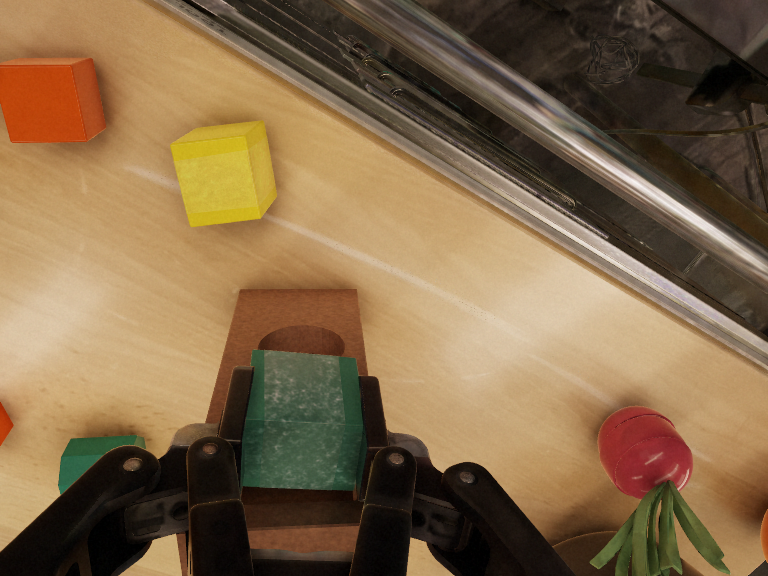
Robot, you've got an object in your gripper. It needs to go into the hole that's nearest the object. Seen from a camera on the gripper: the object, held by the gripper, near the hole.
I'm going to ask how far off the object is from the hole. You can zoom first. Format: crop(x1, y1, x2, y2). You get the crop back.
crop(190, 316, 450, 576)
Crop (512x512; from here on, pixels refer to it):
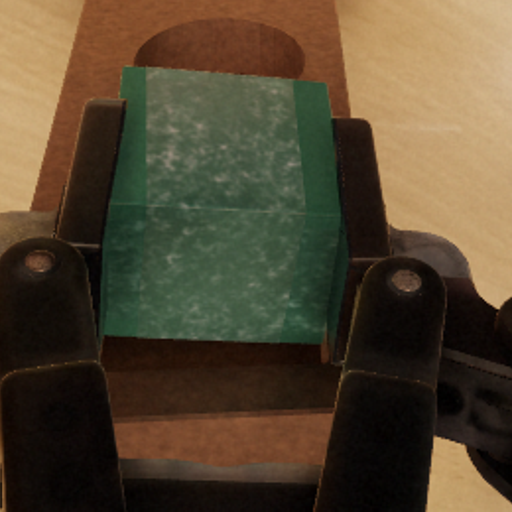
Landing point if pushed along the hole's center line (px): (210, 287)
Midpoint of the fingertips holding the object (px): (225, 151)
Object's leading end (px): (209, 260)
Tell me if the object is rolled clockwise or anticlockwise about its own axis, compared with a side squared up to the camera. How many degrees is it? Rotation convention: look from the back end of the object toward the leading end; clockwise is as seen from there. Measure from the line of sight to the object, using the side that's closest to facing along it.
Anticlockwise, 6 degrees
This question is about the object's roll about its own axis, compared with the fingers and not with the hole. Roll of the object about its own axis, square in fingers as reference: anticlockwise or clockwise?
Anticlockwise
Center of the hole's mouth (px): (210, 278)
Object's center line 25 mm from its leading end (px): (227, 141)
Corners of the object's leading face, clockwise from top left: (110, 184), (306, 197), (323, 347), (91, 338)
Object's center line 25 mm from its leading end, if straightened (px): (206, 142)
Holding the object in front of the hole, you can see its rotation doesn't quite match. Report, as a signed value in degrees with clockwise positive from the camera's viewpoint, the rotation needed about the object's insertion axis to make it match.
+2 degrees
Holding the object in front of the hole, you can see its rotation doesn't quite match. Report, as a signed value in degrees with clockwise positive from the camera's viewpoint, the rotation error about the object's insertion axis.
-2 degrees
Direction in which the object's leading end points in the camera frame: [-0.18, 0.90, 0.41]
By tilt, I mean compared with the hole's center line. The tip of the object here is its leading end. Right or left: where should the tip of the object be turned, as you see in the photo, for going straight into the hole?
right
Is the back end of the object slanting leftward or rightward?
It slants rightward.
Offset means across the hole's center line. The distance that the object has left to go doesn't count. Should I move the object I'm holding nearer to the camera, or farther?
I should move it farther.
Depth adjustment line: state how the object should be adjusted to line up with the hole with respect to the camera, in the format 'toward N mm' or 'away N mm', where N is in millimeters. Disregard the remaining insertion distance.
away 2 mm
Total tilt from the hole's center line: 8 degrees
